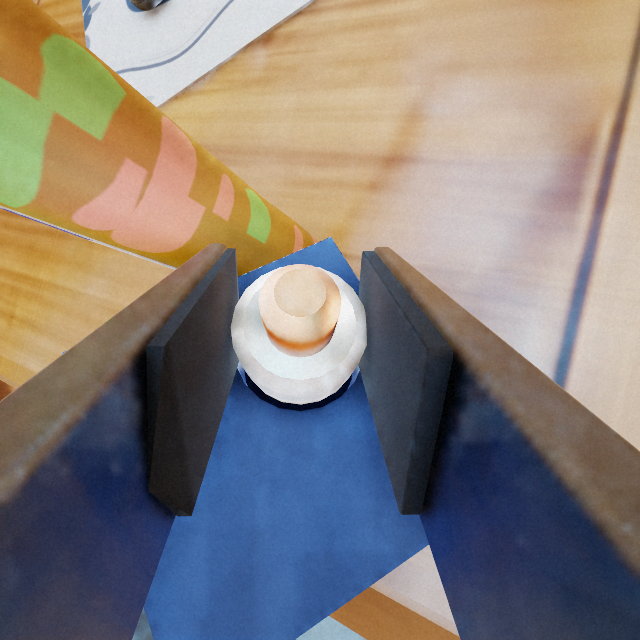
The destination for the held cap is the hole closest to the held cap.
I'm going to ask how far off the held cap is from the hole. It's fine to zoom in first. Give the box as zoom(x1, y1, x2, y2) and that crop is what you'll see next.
zoom(180, 230, 410, 460)
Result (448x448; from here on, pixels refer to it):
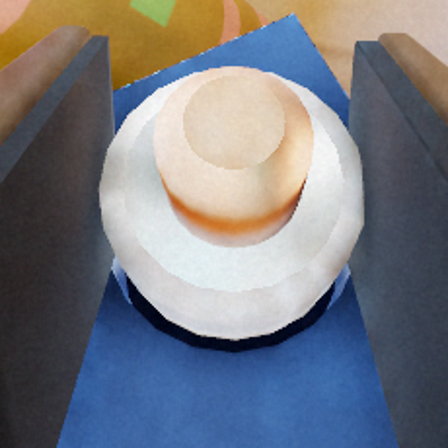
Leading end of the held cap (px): (234, 225)
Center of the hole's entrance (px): (233, 223)
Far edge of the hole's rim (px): (238, 109)
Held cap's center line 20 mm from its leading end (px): (234, 179)
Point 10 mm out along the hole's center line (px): (234, 199)
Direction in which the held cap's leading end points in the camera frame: [-0.05, 0.33, 0.94]
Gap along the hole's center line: 3.9 mm
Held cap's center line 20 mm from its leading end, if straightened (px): (236, 171)
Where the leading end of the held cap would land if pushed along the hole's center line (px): (233, 233)
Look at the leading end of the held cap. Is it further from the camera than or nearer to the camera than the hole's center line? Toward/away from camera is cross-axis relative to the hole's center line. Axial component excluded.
Nearer
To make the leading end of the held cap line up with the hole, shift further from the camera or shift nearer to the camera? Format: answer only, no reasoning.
Further
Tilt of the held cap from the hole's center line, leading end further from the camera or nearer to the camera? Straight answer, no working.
Further
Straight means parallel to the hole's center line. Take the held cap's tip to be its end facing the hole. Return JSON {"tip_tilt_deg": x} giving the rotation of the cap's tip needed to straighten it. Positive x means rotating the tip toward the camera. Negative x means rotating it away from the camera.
{"tip_tilt_deg": 3}
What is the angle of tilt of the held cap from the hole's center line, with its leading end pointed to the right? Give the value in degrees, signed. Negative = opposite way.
+1
